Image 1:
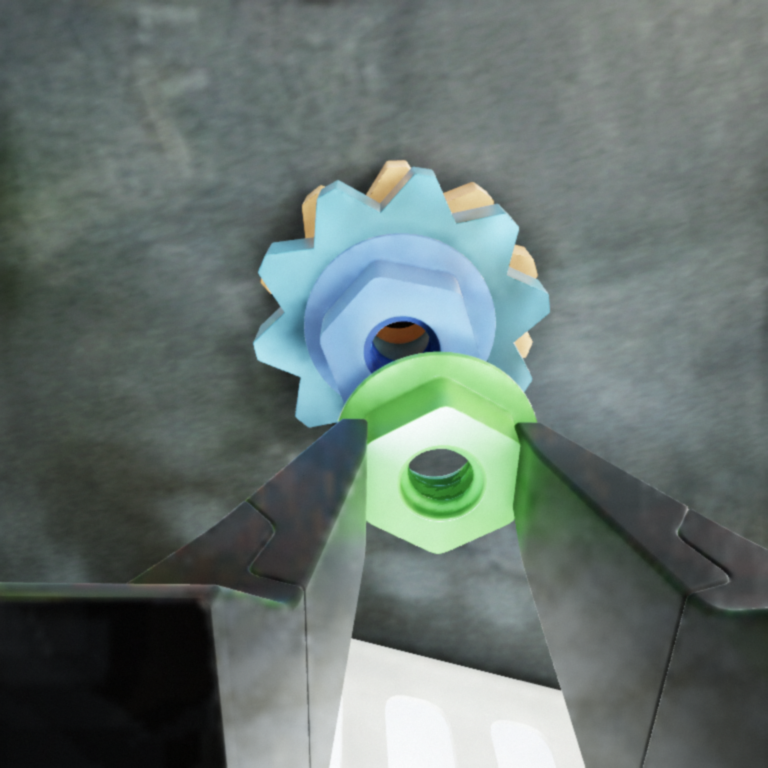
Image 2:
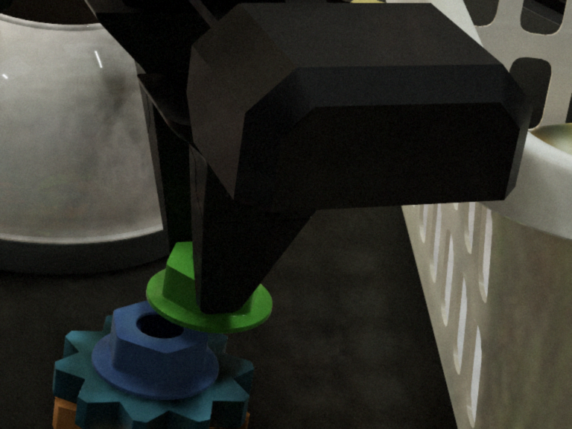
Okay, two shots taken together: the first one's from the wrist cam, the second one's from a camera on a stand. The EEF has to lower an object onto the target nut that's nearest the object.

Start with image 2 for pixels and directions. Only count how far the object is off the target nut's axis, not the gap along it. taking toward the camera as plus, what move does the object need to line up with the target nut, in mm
+11 mm

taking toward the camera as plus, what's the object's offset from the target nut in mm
-11 mm
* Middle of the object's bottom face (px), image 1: x=435, y=443
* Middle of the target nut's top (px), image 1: x=402, y=353
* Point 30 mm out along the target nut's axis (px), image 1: x=409, y=448
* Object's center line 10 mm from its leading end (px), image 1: x=440, y=476
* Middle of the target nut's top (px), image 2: x=160, y=324
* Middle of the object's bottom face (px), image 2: x=208, y=301
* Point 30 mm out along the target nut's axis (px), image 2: x=173, y=224
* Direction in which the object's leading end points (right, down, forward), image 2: [-0.16, 0.88, 0.44]
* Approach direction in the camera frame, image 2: [-0.15, 0.88, 0.45]
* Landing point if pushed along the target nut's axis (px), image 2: x=207, y=309
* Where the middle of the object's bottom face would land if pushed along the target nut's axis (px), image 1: x=434, y=435

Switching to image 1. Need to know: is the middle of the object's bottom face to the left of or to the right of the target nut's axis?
Right

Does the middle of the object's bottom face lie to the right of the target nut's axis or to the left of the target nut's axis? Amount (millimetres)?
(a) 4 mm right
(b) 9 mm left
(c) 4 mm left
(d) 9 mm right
a
